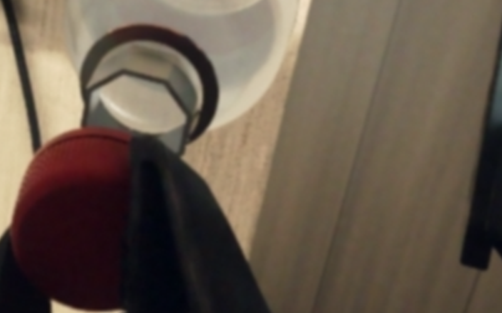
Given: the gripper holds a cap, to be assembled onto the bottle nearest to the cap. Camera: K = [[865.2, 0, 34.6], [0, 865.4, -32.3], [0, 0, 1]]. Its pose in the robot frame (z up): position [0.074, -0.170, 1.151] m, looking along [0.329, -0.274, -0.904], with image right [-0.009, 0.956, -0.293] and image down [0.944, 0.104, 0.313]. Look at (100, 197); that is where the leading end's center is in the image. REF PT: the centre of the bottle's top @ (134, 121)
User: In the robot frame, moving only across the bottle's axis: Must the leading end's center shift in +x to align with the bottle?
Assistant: No
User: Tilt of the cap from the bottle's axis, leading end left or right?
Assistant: Left
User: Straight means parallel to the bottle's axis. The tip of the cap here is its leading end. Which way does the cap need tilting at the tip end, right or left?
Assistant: Right
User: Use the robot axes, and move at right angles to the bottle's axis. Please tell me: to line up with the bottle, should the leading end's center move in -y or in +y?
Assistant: +y
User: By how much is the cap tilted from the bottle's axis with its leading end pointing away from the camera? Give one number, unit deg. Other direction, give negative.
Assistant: +3
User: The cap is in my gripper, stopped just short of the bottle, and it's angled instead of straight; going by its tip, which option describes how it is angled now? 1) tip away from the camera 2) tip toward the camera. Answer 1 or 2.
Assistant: 1
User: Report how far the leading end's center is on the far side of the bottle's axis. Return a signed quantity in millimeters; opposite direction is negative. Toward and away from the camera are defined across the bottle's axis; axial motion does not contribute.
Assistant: +4
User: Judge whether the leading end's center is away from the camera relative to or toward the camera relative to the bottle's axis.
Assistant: Away
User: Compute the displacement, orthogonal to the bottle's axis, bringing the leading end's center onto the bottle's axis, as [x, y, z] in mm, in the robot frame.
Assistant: [-3.7, 1.9, 0.0]
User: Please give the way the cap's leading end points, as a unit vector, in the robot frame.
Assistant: [0.02, -0.11, -0.99]
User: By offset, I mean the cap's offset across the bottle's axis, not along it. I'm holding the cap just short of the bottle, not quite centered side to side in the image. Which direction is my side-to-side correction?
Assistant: Rightward.
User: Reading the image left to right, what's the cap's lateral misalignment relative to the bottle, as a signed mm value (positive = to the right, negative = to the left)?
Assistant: -1 mm
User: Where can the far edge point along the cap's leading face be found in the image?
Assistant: (76, 258)
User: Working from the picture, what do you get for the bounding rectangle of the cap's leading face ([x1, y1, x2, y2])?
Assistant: [23, 126, 179, 264]
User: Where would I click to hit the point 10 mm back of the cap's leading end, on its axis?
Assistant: (94, 226)
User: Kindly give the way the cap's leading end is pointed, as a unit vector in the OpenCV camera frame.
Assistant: [0.18, -0.30, 0.94]
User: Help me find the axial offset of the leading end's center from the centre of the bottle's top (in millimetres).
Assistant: 25 mm
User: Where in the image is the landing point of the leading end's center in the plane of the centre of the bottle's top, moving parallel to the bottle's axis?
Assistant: (125, 134)
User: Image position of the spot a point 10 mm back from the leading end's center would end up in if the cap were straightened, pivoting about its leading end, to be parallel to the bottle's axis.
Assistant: (88, 227)
